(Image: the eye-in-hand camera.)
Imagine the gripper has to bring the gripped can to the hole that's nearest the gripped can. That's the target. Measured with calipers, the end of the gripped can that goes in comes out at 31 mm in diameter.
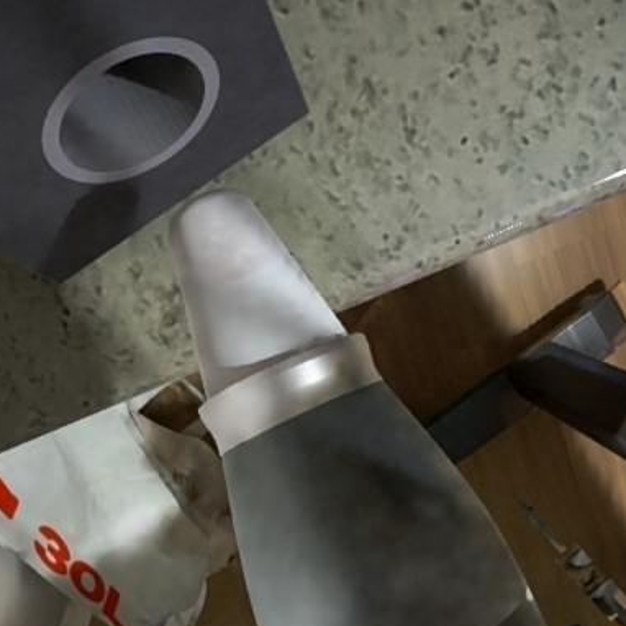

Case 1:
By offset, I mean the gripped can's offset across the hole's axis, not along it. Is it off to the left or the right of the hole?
right
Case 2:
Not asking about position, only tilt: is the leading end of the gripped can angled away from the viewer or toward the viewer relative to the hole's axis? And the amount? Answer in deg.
Toward, 7 deg
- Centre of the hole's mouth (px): (134, 116)
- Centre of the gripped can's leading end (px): (203, 205)
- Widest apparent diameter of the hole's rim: 160 px
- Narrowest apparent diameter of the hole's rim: 100 px
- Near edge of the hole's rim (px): (105, 69)
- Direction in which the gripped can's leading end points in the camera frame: [-0.42, -0.91, 0.02]
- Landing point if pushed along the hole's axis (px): (146, 109)
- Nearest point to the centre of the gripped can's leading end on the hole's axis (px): (191, 212)
